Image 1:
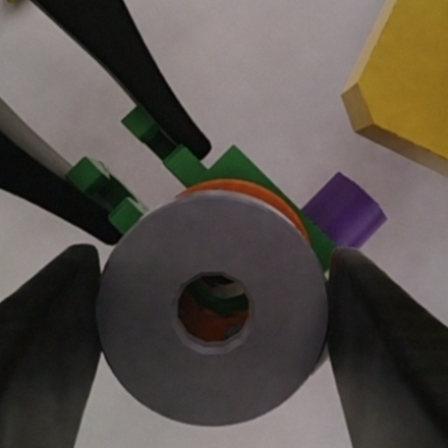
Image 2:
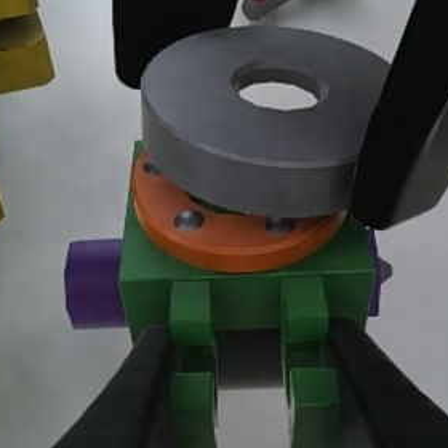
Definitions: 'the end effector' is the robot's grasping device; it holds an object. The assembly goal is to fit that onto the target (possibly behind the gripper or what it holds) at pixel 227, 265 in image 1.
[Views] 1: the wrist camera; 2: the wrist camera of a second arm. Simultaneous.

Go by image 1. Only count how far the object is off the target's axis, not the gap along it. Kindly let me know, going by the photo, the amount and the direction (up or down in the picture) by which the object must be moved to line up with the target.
Up, 6.1 mm

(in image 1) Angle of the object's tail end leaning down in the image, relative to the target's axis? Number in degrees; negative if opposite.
8

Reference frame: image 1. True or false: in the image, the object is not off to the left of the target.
False

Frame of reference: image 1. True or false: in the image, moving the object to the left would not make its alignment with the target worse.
False
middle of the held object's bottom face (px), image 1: (214, 297)
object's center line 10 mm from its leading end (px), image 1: (213, 312)
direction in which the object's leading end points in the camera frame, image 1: [-0.02, -0.05, 1.00]
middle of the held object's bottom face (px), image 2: (274, 135)
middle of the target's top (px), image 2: (239, 166)
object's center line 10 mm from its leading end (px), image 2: (279, 86)
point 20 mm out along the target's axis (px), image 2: (235, 73)
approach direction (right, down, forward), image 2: [0.03, 0.72, 0.69]
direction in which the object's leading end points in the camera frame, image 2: [-0.06, 0.79, 0.61]
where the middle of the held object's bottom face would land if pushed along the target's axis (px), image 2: (274, 156)
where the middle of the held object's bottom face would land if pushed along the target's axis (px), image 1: (214, 293)

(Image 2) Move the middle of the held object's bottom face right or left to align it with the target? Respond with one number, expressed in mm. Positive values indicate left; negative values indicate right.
6.3

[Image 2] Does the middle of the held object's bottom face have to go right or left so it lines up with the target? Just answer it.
left
